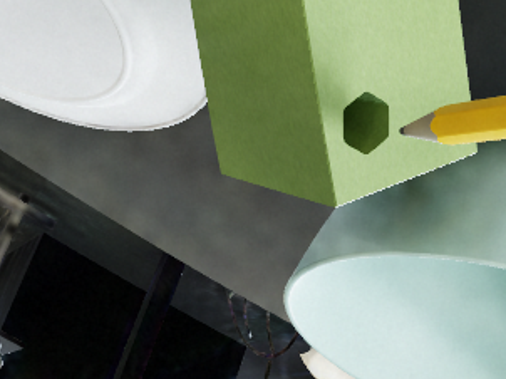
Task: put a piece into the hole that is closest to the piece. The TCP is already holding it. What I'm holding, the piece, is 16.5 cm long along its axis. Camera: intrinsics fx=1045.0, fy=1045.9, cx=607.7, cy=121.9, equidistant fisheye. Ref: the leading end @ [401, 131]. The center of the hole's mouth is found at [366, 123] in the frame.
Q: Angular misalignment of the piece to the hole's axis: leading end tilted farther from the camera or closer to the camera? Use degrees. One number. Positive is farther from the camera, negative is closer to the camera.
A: 3
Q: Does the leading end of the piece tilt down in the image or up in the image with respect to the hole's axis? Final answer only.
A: down
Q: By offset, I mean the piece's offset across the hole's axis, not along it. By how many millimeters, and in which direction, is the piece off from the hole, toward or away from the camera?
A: 2 mm toward the camera
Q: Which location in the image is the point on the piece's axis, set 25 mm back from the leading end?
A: [481, 120]
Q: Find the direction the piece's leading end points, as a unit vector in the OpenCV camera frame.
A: [-0.75, 0.09, 0.65]
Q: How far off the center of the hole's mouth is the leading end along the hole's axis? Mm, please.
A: 15 mm
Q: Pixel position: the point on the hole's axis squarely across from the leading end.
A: [408, 130]
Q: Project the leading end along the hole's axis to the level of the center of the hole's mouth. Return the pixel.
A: [359, 124]
